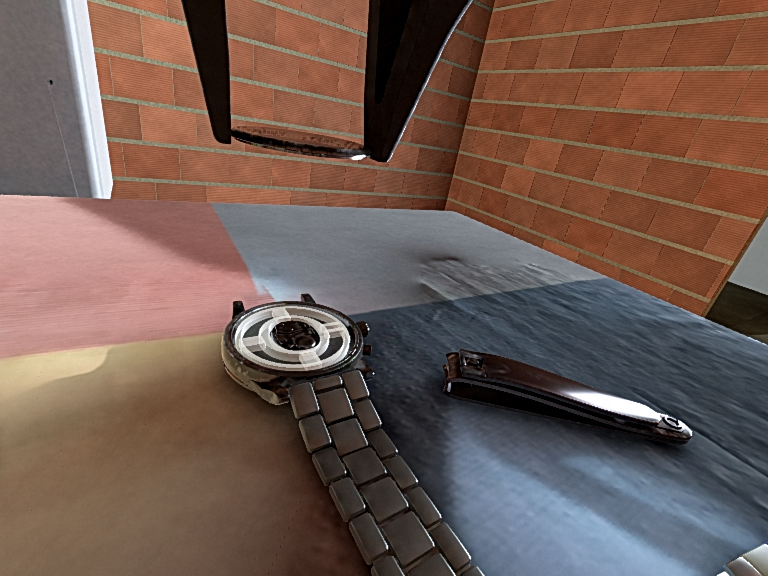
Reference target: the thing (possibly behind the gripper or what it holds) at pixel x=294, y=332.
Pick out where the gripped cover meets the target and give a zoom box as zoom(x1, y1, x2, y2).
zoom(130, 80, 460, 410)
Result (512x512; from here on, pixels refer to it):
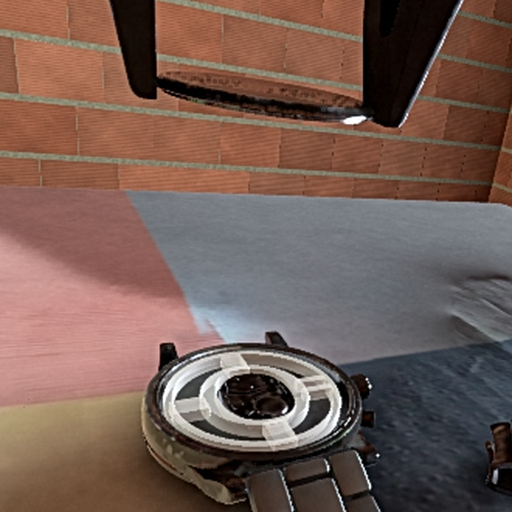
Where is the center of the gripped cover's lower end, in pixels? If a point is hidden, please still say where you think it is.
[268, 102]
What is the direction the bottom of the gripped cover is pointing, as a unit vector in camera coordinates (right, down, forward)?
[-0.16, 0.89, 0.43]
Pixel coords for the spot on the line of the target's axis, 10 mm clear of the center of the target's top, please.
[259, 349]
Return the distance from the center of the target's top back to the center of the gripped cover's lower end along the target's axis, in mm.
56.0 mm
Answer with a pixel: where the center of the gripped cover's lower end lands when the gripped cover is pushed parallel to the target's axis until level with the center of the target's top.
[250, 366]
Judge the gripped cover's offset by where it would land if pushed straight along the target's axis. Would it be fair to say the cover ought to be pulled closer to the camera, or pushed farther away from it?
pulled
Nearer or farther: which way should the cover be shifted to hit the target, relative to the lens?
Nearer
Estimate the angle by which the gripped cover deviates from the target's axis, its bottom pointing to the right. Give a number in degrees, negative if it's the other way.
+1
